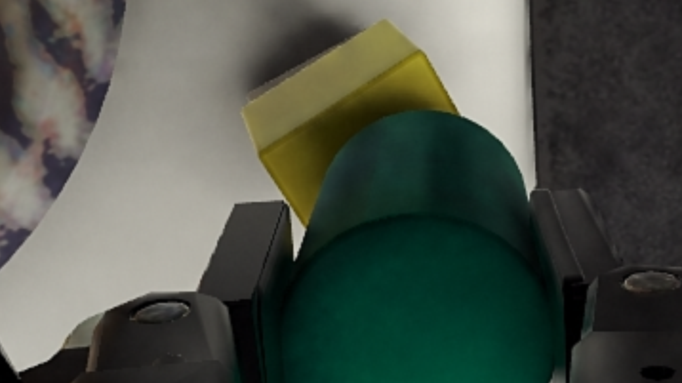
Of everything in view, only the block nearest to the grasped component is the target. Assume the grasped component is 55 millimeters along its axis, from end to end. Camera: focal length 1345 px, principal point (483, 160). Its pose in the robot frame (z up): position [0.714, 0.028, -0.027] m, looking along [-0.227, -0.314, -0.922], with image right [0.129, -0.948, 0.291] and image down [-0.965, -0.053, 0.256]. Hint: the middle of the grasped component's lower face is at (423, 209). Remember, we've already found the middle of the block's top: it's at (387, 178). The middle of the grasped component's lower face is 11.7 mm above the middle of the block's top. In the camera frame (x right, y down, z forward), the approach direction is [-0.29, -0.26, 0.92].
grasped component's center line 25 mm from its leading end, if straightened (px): (471, 265)
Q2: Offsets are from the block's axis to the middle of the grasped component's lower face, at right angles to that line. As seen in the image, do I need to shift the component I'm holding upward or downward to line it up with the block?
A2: upward
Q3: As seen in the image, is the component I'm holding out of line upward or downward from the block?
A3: downward
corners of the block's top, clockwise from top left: (255, 150), (424, 48), (511, 205), (352, 304)
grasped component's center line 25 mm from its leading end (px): (423, 266)
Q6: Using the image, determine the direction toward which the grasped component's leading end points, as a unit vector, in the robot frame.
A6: [0.02, -0.25, -0.97]
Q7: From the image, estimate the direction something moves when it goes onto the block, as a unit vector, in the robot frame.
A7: [0.00, 0.00, -1.00]
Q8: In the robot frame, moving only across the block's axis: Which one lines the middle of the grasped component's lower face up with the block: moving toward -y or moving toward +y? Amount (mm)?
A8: 2.8 mm +y
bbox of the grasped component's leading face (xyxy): [318, 108, 527, 306]
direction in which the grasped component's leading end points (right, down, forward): [-0.04, -0.25, 0.97]
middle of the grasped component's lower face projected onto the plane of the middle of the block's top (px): (404, 187)
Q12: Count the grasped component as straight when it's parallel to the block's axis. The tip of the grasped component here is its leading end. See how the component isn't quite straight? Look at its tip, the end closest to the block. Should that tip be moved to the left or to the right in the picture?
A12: Left
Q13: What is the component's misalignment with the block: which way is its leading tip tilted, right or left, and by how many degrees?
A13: Right, 14 degrees
